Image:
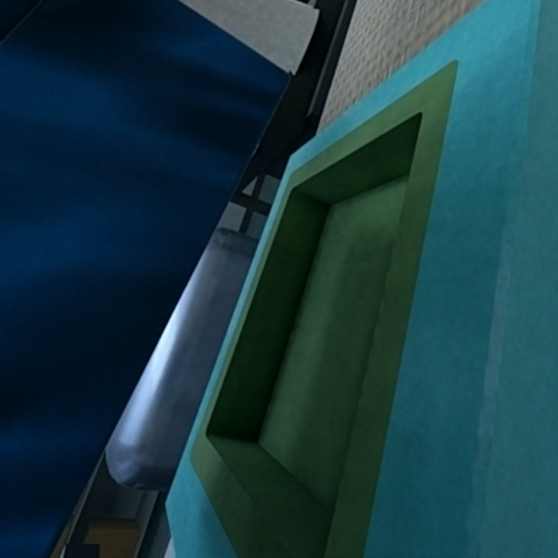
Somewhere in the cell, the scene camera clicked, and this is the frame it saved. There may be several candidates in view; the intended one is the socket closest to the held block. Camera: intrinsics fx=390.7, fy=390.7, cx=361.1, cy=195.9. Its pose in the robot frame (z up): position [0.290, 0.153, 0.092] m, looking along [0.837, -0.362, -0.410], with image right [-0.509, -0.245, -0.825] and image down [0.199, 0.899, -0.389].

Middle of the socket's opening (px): x=294, y=301
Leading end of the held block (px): x=143, y=318
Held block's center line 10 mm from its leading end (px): x=76, y=296
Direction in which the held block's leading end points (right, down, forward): [0.80, 0.46, 0.38]
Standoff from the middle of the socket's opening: 27.6 mm
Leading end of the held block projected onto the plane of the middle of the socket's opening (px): x=296, y=356
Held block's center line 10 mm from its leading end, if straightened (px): x=74, y=301
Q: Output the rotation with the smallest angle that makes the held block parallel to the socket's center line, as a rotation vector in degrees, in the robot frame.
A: [-4, 0, 0]
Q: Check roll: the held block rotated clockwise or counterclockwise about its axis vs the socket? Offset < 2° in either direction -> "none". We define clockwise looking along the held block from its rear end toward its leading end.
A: none
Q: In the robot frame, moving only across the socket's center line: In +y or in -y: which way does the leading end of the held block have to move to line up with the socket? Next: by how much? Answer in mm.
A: 10.3 mm -y
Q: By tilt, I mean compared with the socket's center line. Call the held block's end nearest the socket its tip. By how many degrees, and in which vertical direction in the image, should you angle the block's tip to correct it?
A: 4° up
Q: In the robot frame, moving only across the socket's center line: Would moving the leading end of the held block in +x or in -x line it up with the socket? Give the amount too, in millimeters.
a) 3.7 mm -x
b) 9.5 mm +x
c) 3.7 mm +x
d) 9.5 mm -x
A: b
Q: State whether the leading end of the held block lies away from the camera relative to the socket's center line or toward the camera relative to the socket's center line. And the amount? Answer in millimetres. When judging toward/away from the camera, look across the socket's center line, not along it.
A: 9.7 mm toward
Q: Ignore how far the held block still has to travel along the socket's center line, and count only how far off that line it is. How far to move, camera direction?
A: 9.7 mm away from the camera.
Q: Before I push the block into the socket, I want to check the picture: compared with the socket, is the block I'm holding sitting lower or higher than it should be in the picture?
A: lower
